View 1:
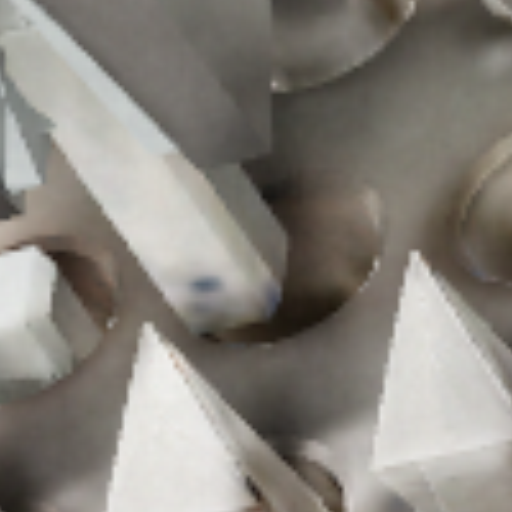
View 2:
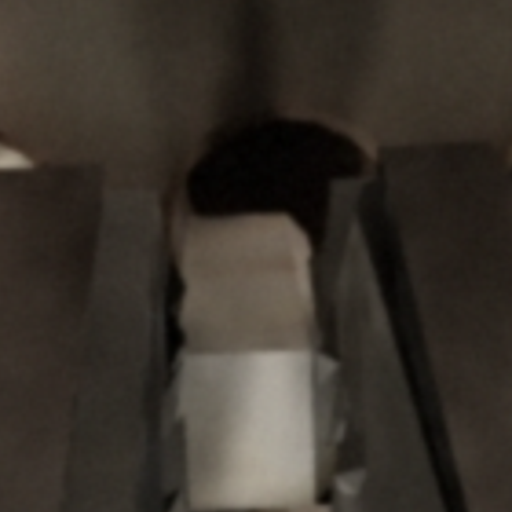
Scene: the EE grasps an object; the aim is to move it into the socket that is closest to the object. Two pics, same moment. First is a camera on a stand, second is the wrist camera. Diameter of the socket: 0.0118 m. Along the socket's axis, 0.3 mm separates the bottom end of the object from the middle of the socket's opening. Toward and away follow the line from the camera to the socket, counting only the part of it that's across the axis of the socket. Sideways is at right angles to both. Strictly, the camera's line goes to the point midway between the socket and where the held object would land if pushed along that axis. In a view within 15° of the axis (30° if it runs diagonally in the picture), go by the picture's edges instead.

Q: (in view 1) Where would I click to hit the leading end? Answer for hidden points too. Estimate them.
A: x=245, y=285
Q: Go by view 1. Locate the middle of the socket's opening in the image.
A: x=282, y=259
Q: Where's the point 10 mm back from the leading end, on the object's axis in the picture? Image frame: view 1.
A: x=170, y=176
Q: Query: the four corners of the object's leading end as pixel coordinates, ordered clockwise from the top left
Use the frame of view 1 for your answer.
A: x=203, y=256, x=297, y=234, x=288, y=314, x=193, y=336
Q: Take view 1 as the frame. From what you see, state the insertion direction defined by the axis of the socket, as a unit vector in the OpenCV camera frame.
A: [0.36, 0.64, 0.68]
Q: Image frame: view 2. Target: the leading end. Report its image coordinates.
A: x=248, y=272
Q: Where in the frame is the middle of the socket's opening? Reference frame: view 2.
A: x=286, y=236
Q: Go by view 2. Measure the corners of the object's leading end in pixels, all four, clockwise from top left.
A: x=187, y=217, x=305, y=212, x=309, y=326, x=193, y=331
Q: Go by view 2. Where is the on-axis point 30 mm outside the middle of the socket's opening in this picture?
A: x=316, y=365
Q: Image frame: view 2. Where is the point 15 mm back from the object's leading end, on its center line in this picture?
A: x=253, y=348
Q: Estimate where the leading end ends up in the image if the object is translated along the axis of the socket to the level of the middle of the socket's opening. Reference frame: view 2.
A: x=248, y=271
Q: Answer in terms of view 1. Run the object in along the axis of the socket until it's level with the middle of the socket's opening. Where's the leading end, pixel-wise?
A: x=247, y=288
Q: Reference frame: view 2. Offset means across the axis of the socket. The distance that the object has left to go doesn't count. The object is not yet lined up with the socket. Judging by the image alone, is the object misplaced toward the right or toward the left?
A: Toward the left
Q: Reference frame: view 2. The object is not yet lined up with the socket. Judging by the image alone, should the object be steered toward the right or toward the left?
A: Toward the right
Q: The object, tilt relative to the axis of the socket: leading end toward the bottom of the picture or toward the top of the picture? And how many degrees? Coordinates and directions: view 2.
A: 3° up
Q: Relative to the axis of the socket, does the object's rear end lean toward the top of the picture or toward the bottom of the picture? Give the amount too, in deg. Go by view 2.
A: 3° down
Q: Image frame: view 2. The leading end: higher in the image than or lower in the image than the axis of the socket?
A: lower
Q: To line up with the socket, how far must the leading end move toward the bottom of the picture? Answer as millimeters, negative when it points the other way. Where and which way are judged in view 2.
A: -2
